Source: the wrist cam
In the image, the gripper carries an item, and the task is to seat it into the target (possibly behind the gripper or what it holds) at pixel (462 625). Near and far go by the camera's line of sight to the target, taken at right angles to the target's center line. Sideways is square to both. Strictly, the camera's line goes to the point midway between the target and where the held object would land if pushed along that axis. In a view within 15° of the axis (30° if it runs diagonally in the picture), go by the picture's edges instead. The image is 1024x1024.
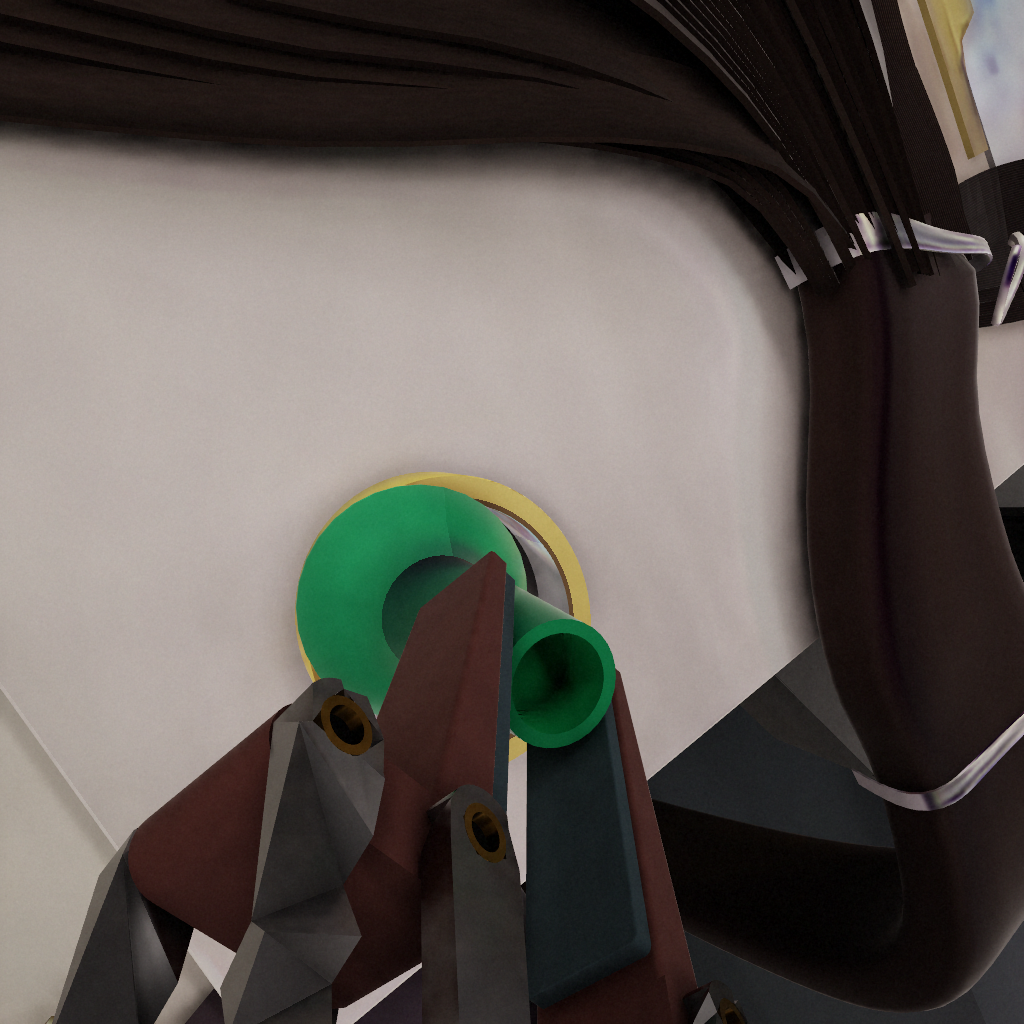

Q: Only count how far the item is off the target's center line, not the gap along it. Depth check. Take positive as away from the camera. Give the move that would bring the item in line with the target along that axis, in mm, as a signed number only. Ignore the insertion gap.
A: +18
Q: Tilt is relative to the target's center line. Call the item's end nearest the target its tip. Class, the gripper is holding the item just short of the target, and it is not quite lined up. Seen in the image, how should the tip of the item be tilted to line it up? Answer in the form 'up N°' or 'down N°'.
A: down 3°
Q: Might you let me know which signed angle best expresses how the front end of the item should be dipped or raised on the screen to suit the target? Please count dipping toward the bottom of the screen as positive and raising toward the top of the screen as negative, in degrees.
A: +3°
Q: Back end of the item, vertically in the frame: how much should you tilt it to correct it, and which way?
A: 3°, up
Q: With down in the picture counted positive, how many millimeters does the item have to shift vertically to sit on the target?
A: 1 mm
